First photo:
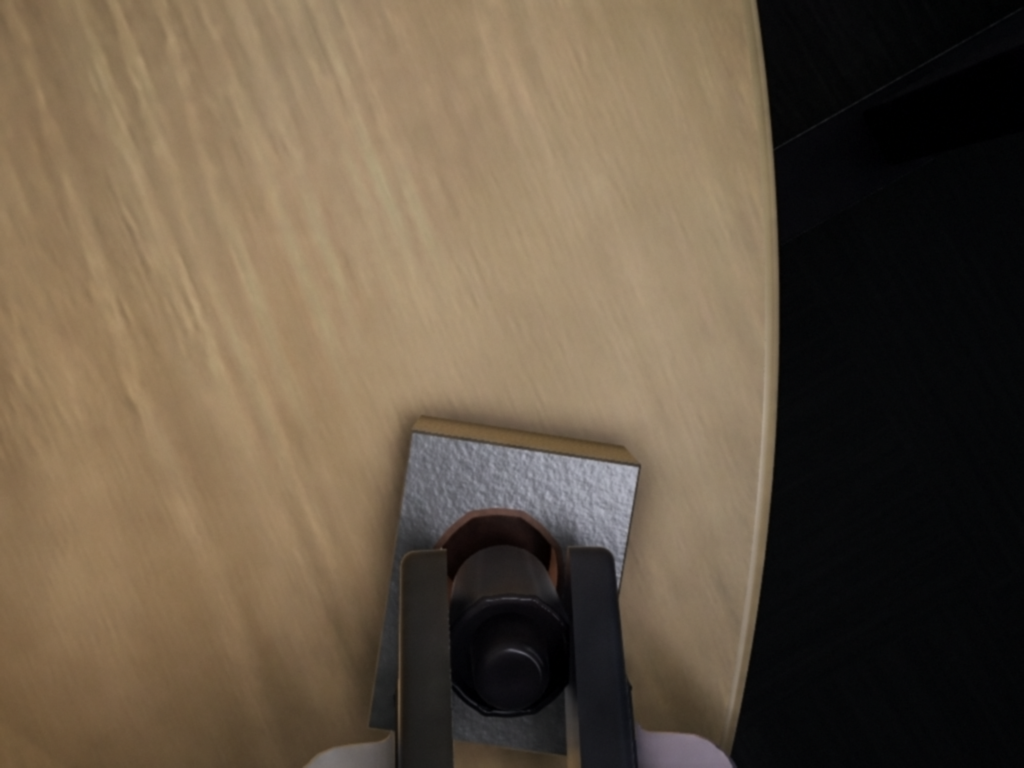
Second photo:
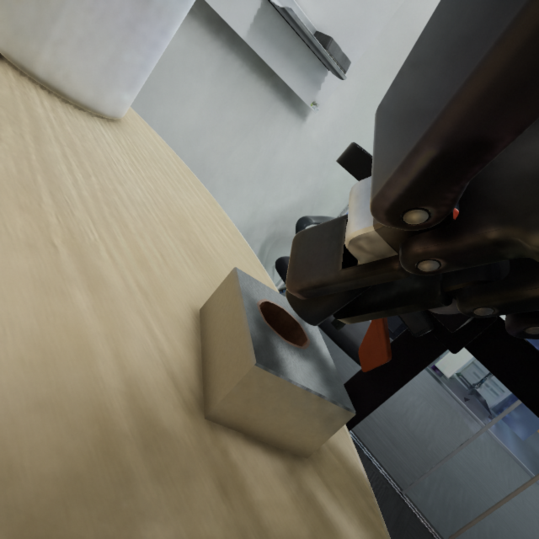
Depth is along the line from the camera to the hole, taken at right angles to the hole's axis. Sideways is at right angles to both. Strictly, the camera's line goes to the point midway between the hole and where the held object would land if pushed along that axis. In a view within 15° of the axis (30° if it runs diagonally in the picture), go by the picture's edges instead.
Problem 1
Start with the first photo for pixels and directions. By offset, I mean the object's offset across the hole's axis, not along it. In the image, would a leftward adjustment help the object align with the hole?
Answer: Yes
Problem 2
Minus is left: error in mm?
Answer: 0.7 mm
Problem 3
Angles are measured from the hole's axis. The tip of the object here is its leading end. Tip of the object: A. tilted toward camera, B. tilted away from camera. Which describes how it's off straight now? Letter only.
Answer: A
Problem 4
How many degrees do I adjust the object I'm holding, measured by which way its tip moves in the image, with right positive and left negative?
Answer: 2°
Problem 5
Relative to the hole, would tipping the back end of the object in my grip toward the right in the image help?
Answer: No
